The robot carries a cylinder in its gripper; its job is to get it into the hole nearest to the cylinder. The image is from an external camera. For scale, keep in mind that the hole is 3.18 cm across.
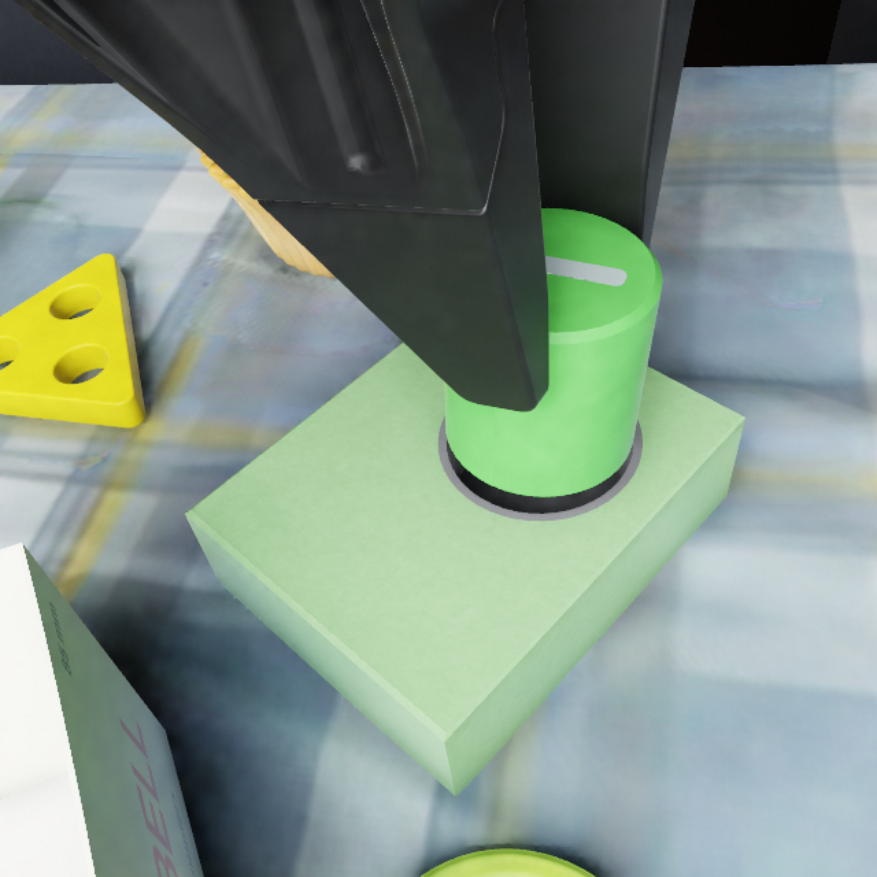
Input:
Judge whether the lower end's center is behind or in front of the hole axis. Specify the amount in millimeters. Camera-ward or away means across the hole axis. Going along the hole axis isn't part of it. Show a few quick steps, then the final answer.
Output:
Lower end at (538, 429), hole at (539, 438)
Gap along the axis ≈ 16.0 mm
Pushed straight in, it lands at (539, 493)
Its miss has a component of 55.0 px toward the viewer
Scale that way ≈ 4.66 px/mm
Offset = 55.0 / 4.66 = 11.8 mm
=> 11.8 mm in front

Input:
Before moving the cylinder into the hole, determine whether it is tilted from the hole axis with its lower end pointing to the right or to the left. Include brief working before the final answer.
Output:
Lower end at (538, 429)
30 mm back along its center line: (551, 265)
If it were straight, that would be at (536, 272)
The difference has a component of 14.7 px to the right
At about 7.97 px/mm, that's 14.7 / 7.97 = 1.8 mm
Its rear end leans asin(1.8 / 30) = 3° that way, so its lower end points to the left
=> left

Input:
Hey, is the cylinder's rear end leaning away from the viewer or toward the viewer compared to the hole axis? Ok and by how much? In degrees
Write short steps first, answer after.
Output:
If it were straight, the cylinder would be seen about 41° from end-on
It's seen about 44° from end-on
Its rear end leans 44 - 41 = 3° away from the viewer, so its lower end points toward the viewer
=> 3 deg away
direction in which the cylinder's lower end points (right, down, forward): [0.03, 0.68, 0.73]
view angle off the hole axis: 40 deg
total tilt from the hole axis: 5 deg
